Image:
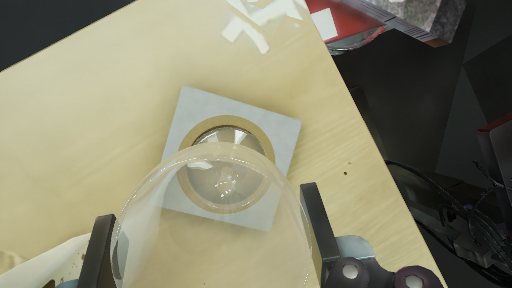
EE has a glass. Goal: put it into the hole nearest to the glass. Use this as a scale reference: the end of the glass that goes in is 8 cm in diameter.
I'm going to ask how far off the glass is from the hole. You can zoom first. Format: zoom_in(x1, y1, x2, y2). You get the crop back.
zoom_in(130, 28, 390, 288)
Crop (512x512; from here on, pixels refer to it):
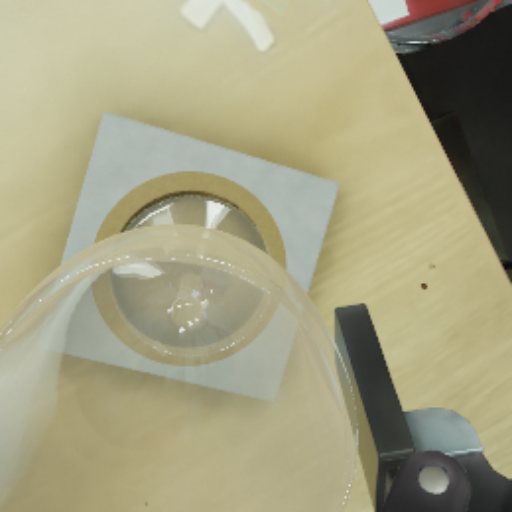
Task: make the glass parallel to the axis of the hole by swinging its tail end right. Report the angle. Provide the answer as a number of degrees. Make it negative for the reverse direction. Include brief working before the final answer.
Leading end at (192, 277)
50 mm back along its center line: (188, 296)
If it were straight, that would be at (204, 295)
The difference has a component of 15.8 px left
At about 2.38 px/mm, that's 15.8 / 2.38 = 6.6 mm
Its tail end leans asin(6.6 / 50) = 8° that way, so its leading end points right
=> 8
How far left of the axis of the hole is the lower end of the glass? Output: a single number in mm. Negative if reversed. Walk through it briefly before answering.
Leading end at (192, 277), hole at (190, 270)
Gap along the axis ≈ 12.3 mm
Pushed straight in, it lands at (189, 273)
Its miss has a component of 0.8 px left
Scale that way ≈ 1.96 px/mm
Offset = 0.8 / 1.96 = 0.4 mm
=> 0.4
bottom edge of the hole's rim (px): (191, 347)
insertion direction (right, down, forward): [-0.18, -0.09, 0.98]
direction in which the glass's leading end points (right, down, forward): [-0.05, -0.09, 0.99]
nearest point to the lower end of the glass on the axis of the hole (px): (193, 273)
